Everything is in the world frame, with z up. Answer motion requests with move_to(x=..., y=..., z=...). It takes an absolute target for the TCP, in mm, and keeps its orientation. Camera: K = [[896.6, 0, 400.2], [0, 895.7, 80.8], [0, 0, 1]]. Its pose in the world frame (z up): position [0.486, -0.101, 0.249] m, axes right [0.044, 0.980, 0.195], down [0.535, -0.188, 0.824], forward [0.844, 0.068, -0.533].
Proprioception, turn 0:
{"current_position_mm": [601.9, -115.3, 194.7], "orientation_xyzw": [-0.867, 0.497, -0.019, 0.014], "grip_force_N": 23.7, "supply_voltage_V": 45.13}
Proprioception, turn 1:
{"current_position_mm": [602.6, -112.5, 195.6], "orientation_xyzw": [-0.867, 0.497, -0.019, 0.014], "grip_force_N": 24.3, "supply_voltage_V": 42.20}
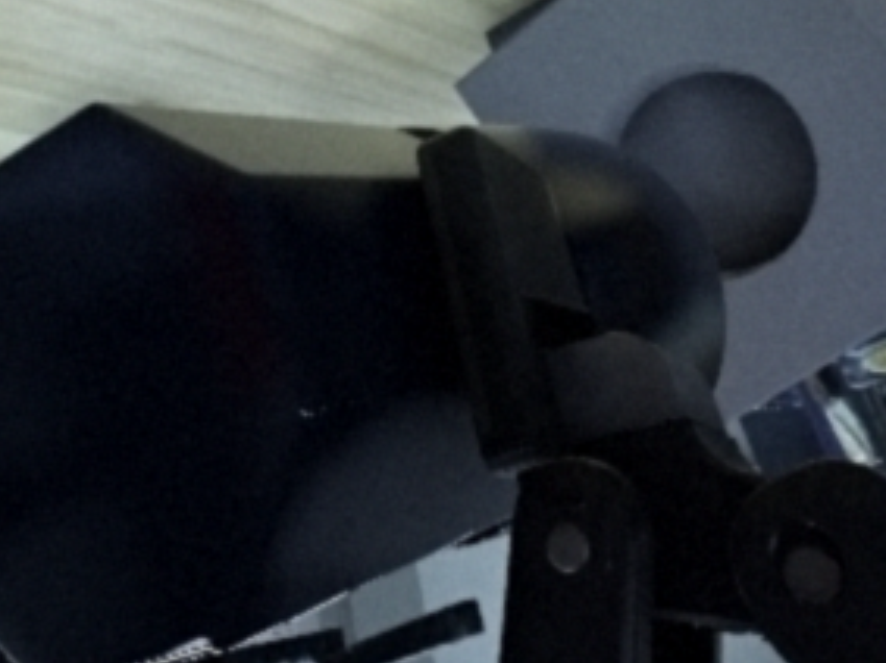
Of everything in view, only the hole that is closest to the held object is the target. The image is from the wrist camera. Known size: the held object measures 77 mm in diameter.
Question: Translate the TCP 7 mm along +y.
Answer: move_to(x=602.6, y=-105.5, z=195.6)

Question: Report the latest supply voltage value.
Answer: 42.20 V

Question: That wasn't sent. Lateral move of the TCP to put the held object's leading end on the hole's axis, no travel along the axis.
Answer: move_to(x=586.9, y=-100.7, z=174.3)
